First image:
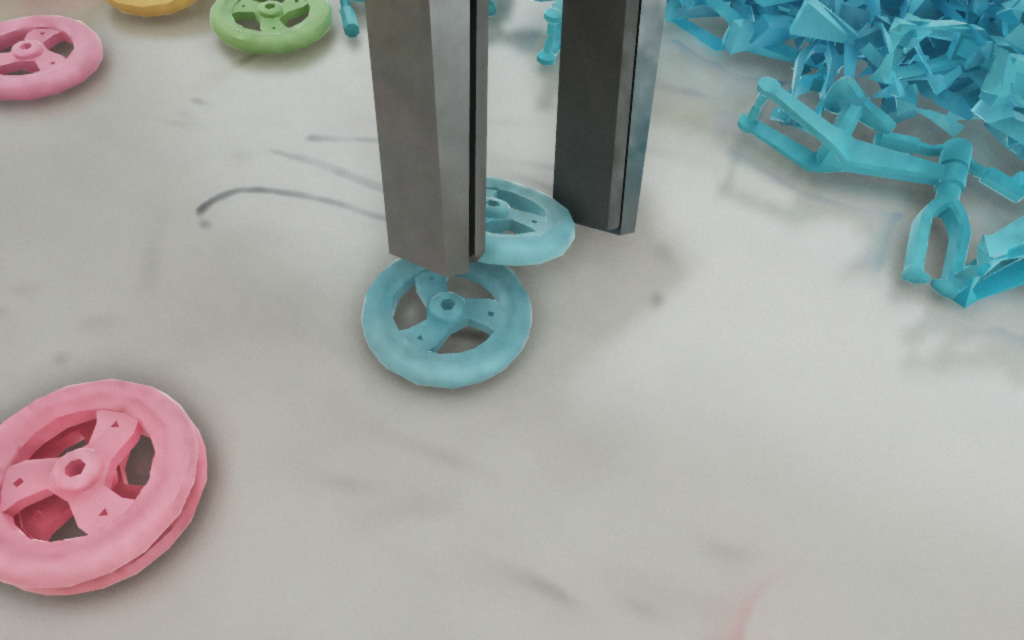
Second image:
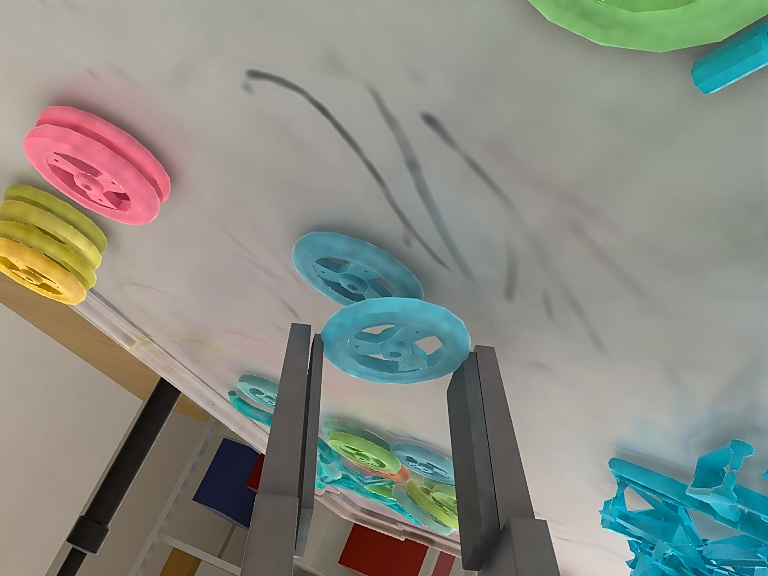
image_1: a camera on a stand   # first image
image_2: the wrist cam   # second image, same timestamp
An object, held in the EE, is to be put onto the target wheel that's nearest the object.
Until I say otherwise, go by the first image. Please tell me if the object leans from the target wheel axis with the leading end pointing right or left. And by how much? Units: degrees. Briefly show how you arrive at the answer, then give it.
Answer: Leading end at (488, 228)
10 mm back along its center line: (498, 176)
If it were straight, that would be at (490, 187)
The difference has a component of 7.9 px right
At about 5.88 px/mm, that's 7.9 / 5.88 = 1.3 mm
Its back end leans asin(1.3 / 10) = 7° that way, so its leading end points left
Final answer: left, 7°
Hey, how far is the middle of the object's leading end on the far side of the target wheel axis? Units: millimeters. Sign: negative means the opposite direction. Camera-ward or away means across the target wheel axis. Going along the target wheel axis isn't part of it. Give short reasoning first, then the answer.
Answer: The first image: leading end at (488, 228), target wheel at (447, 304)
The second image: leading end at (395, 333), target wheel at (352, 287)
Let g be the gap along the axis, d the offset away from the first image's camera, and s the offset to the right in the first image
s ≈ 7.3 mm
In the first image it looks 13.4 mm out along the axis: 0.61 g + 0.79 d - 0.04 s = 13.4
In the second image it looks 4.7 mm out along the axis: 0.93 g - 0.32 d + 0.2 s = 4.7
Solving: g = 7.5 mm, d = 11.6 mm
Final answer: 11.6
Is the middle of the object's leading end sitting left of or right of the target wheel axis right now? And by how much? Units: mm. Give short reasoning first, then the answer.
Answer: Leading end at (488, 228), target wheel at (447, 304)
Gap along the axis ≈ 7.5 mm
Pushed straight on, it lands at (487, 256)
Its miss has a component of 39.6 px right
Scale that way ≈ 5.46 px/mm
Offset = 39.6 / 5.46 = 7.3 mm
Final answer: right, 7.3 mm
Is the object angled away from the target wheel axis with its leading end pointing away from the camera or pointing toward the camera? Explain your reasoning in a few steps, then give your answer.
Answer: If it were straight, the object would be seen about 44° from end-on
It's seen about 65° from end-on
Its back end leans 65 - 44 = 21° away from the camera, so its leading end points toward the camera
Final answer: toward
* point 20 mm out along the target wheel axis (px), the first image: (444, 225)
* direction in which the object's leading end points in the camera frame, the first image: [-0.18, 0.83, 0.53]
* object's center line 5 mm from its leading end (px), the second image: (395, 354)
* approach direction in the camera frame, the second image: [0.38, -0.84, 0.39]
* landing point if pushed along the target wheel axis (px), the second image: (409, 302)
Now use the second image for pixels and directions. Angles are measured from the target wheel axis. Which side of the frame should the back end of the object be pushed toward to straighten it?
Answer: Left
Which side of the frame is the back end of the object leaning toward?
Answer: Right
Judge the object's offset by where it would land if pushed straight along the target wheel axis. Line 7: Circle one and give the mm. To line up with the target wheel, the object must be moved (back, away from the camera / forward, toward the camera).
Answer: Back, away from the camera, 5.5 mm
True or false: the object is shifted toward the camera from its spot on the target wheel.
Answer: True
